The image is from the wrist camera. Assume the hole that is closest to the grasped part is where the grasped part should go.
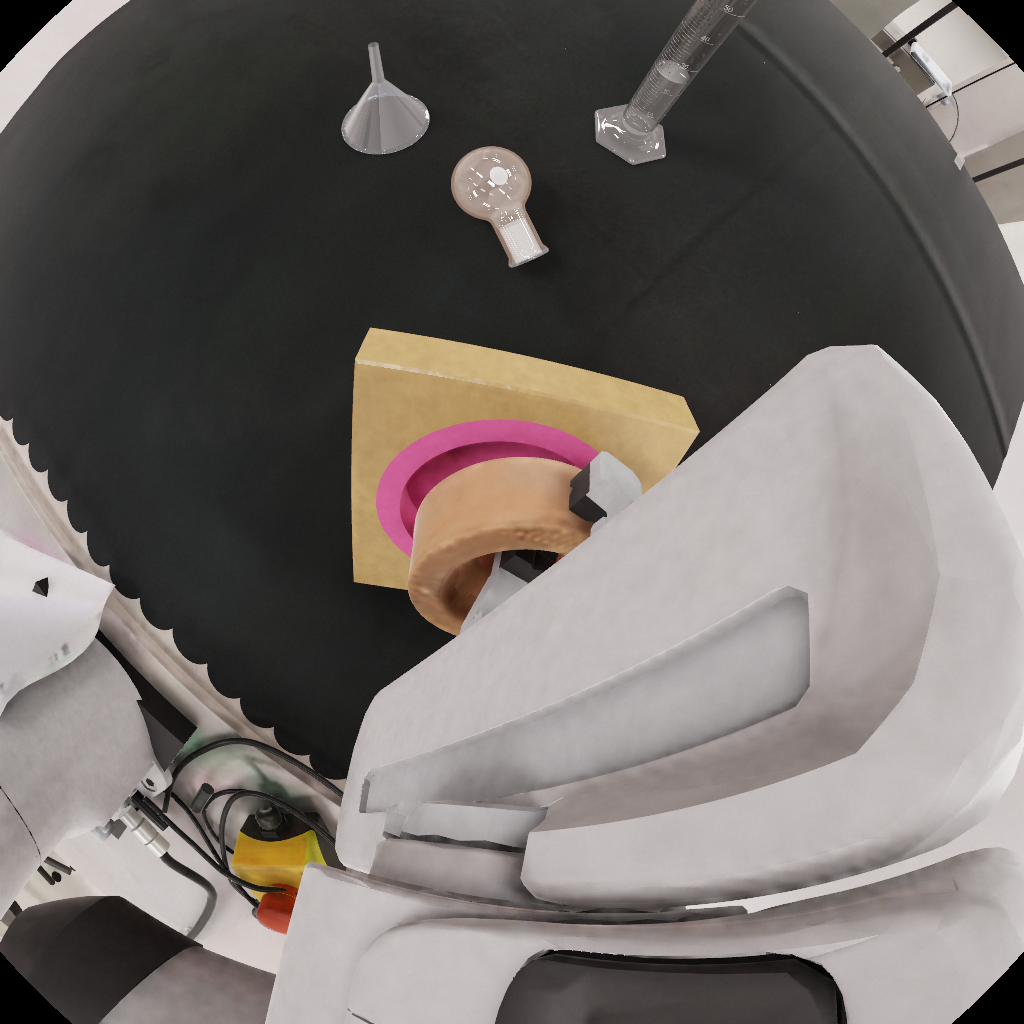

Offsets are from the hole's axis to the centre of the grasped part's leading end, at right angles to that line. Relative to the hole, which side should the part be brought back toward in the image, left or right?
Left
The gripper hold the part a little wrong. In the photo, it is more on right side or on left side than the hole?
Right side
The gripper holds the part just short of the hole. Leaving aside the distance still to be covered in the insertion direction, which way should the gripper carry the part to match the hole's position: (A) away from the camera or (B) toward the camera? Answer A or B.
A
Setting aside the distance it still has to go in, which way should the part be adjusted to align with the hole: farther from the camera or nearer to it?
Farther
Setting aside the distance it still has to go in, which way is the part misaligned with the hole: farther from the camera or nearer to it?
Nearer
